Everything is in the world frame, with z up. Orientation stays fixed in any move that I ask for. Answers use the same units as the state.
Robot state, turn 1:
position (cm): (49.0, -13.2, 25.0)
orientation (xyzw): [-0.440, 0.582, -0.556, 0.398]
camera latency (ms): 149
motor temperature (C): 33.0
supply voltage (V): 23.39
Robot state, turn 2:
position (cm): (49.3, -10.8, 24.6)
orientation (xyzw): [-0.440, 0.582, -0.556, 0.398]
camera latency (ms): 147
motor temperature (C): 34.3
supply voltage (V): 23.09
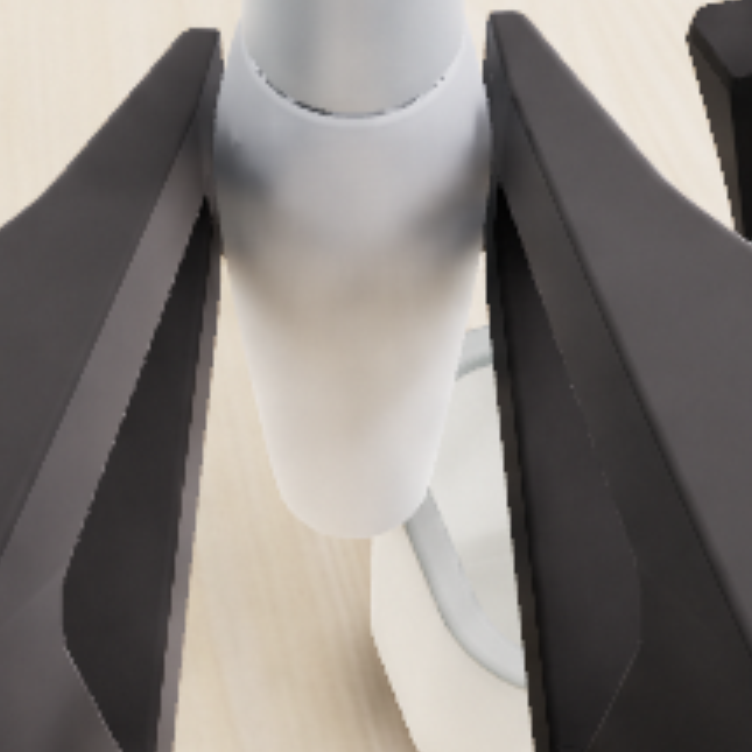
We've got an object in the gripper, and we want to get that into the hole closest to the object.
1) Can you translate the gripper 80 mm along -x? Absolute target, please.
(41.3, -10.8, 24.6)
